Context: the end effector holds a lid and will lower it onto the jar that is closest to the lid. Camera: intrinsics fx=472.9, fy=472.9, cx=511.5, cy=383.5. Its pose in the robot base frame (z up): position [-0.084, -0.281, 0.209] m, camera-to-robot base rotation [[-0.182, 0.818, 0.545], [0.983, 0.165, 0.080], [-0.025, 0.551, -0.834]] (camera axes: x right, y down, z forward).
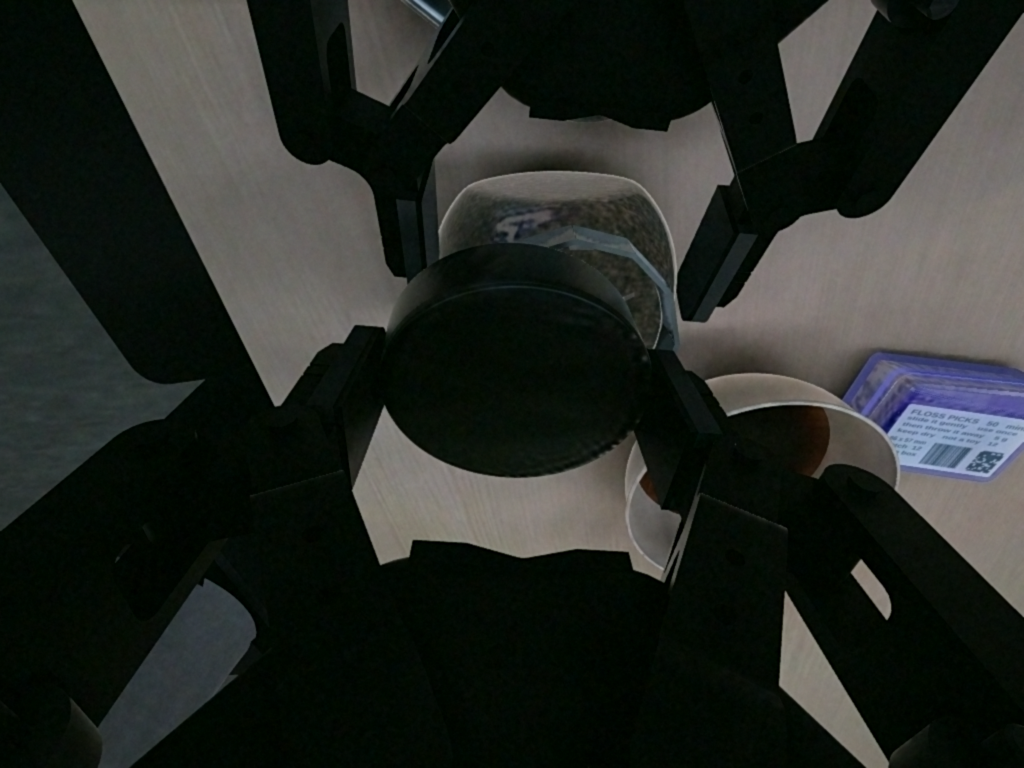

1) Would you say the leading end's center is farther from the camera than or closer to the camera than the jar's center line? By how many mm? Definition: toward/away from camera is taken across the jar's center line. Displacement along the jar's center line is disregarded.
2 mm closer
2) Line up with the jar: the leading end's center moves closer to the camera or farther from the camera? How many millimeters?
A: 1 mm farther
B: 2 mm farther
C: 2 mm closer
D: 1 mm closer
B
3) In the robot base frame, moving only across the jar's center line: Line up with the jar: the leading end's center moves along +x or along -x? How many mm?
2 mm -x
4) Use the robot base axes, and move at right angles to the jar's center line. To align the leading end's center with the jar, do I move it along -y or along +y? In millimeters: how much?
17 mm +y
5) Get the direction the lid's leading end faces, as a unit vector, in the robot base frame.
[-0.17, -0.04, -0.99]
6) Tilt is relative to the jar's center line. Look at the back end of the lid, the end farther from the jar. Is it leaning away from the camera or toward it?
Away
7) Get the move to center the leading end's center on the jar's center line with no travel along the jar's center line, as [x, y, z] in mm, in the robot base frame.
[-2.2, 17.3, 0.0]
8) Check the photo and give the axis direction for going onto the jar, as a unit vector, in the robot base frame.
[0.00, 0.00, -1.00]
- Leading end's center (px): (511, 356)
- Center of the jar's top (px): (572, 346)
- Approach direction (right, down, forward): [0.02, -0.55, 0.83]
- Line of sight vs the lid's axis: 39.9°
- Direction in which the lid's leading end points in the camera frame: [0.02, -0.68, 0.73]
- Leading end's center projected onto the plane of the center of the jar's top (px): (511, 342)
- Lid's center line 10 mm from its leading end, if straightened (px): (510, 375)
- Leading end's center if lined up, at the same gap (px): (574, 359)
